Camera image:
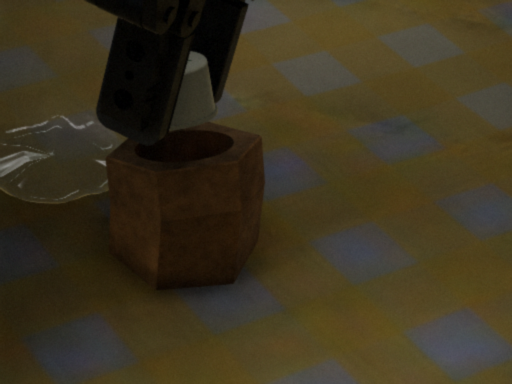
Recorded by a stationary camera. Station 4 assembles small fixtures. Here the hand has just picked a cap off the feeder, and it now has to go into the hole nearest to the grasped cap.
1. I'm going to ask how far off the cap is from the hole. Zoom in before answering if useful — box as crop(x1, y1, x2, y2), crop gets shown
crop(30, 0, 290, 260)
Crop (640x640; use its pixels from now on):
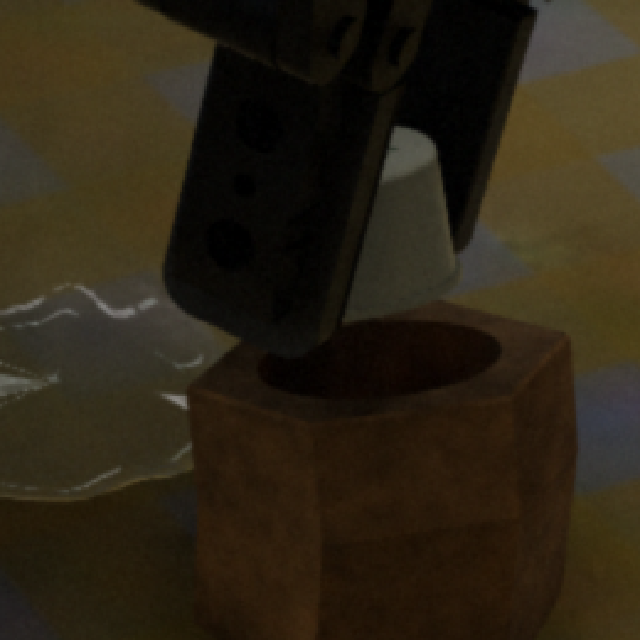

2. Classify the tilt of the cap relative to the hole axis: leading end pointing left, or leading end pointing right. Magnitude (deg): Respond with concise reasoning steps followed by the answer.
Leading end at [340, 286]
10 mm back along its center line: [331, 211]
If it were straight, that would be at [333, 211]
The difference has a component of 1.4 px left
At about 7.95 px/mm, that's 1.4 / 7.95 = 0.2 mm
Its back end leans asin(0.2 / 10) = 1° that way, so its leading end points right
=> Right, 1 degree

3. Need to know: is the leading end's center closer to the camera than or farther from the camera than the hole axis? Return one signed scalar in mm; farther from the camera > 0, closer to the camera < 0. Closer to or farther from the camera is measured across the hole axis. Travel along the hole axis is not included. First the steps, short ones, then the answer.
Leading end at [340, 286], hole at [379, 358]
Gap along the axis ≈ 15.4 mm
Pushed straight in, it lands at [350, 401]
Its miss has a component of 40.2 px closer to the camera
Scale that way ≈ 2.41 px/mm
Offset = 40.2 / 2.41 = 16.7 mm
=> -16.7

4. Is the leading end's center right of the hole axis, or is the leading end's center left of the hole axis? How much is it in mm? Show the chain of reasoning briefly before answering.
Leading end at [340, 286], hole at [379, 358]
Gap along the axis ≈ 15.4 mm
Pushed straight in, it lands at [350, 401]
Its miss has a component of 32.2 px left
Scale that way ≈ 7.67 px/mm
Offset = 32.2 / 7.67 = 4.2 mm
=> Left, 4.2 mm

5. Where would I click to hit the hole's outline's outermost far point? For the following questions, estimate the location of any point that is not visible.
[375, 322]

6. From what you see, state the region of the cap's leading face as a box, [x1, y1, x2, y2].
[216, 250, 463, 325]

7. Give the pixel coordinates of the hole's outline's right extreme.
[501, 347]

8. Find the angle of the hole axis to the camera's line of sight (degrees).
72 degrees

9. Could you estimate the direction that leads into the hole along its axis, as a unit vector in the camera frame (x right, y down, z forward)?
[0.07, 0.94, 0.34]

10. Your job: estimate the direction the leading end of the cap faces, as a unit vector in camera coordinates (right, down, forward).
[0.09, 0.94, 0.33]
